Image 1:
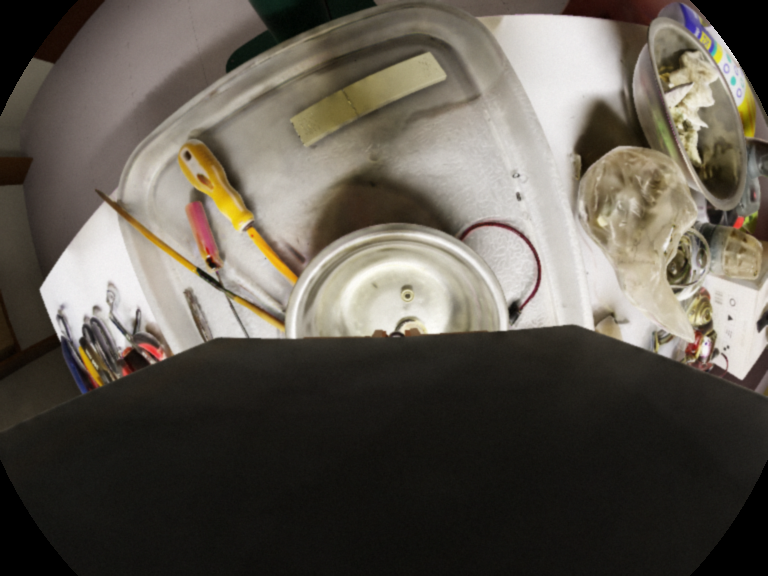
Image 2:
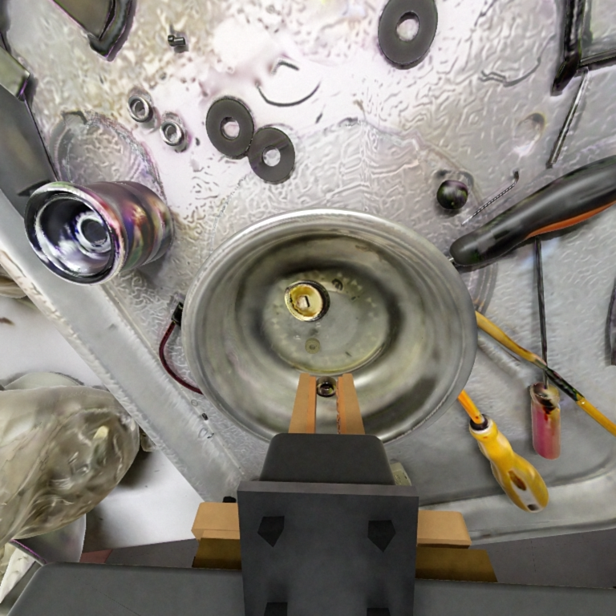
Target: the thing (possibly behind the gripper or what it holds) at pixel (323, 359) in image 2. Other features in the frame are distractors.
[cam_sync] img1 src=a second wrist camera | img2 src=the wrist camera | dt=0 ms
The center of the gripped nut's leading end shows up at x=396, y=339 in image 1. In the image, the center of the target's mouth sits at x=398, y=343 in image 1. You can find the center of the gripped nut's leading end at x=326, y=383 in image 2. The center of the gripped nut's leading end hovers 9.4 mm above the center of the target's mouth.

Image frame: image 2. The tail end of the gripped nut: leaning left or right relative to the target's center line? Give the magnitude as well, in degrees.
right, 1.2 degrees

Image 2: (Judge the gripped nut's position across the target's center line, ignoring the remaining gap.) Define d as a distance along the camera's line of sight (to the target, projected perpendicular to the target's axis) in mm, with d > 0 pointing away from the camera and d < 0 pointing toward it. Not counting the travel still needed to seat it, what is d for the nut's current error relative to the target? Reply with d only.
7

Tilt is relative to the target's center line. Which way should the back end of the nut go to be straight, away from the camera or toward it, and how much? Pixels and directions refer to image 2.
Toward the camera, 8.4 degrees.
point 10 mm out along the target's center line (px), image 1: x=399, y=350
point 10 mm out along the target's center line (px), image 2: x=323, y=372
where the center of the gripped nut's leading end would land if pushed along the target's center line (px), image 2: x=326, y=370
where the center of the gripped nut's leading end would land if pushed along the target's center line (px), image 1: x=396, y=332

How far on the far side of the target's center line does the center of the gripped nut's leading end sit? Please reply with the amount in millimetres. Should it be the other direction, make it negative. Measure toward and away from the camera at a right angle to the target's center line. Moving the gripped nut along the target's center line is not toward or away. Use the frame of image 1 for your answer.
-7

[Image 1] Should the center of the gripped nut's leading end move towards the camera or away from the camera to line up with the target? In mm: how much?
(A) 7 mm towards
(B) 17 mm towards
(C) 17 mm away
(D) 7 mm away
D
